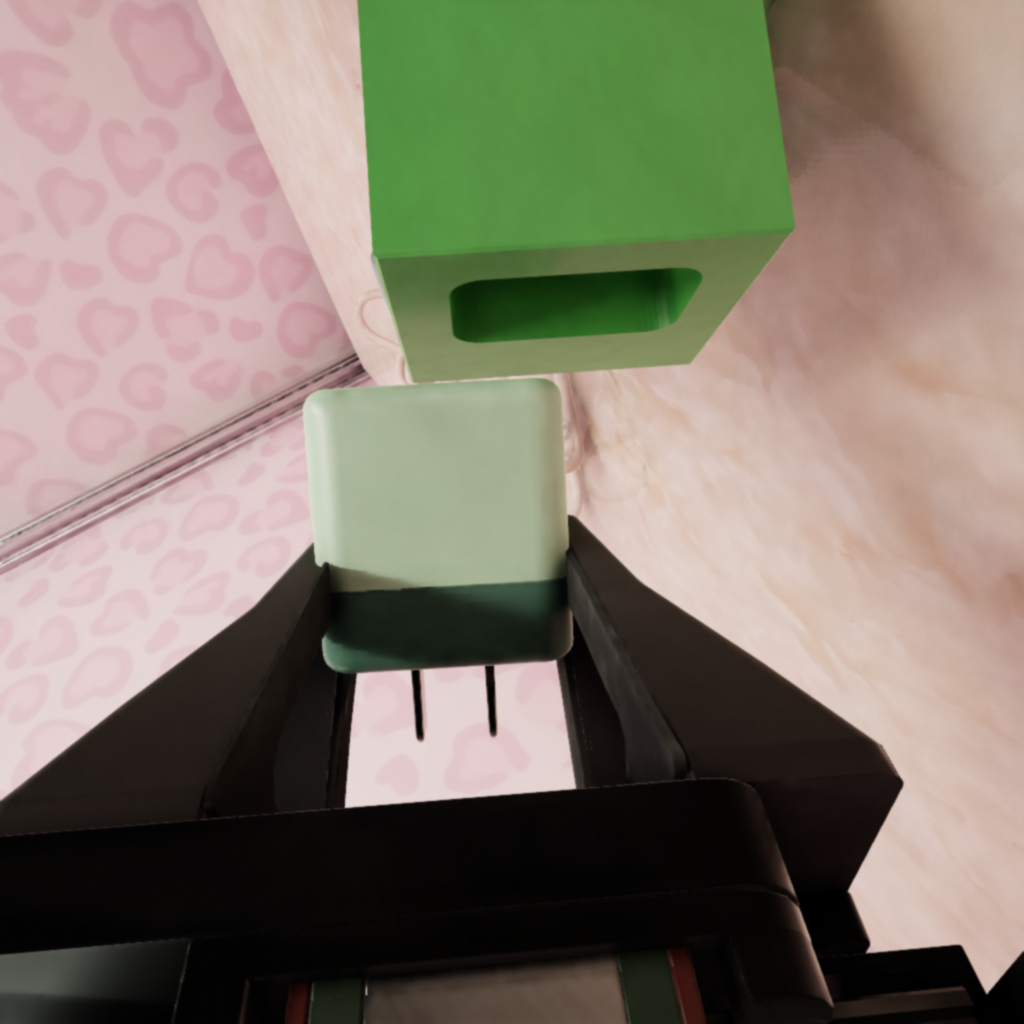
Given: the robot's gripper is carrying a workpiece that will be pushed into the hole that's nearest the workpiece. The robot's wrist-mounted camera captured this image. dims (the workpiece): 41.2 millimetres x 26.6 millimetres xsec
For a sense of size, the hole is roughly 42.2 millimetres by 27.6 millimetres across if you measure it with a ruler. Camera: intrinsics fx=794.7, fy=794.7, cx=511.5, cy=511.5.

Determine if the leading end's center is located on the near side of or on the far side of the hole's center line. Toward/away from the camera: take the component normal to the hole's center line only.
Near side
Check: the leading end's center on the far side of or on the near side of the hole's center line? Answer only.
Near side
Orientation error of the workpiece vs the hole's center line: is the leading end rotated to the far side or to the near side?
Near side
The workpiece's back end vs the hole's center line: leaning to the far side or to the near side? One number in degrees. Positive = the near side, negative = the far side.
-15
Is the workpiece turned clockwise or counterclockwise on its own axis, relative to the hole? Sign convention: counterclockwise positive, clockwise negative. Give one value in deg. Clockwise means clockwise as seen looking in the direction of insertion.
2
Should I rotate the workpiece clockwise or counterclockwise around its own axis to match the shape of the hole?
Clockwise
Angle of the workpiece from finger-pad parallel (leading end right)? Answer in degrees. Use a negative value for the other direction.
0
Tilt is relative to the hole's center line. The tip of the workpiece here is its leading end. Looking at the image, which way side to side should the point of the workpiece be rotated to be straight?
Left
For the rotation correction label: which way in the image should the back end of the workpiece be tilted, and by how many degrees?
Right, 2°
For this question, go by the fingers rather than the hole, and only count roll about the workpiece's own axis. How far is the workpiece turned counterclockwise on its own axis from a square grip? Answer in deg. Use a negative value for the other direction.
2
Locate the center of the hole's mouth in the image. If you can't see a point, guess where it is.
[570, 308]
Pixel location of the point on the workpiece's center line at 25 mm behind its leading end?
[444, 532]
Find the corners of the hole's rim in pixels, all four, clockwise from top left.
[447, 282], [711, 265], [671, 330], [454, 344]
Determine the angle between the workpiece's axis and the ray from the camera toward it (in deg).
87
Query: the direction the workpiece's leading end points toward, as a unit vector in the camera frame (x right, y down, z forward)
[-0.05, -0.99, -0.12]
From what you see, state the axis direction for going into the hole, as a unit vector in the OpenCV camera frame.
[-0.08, -0.99, 0.14]
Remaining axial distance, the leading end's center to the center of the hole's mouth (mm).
13.2 mm
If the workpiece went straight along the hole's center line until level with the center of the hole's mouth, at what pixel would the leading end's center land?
[430, 311]
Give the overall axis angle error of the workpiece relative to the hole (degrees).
15
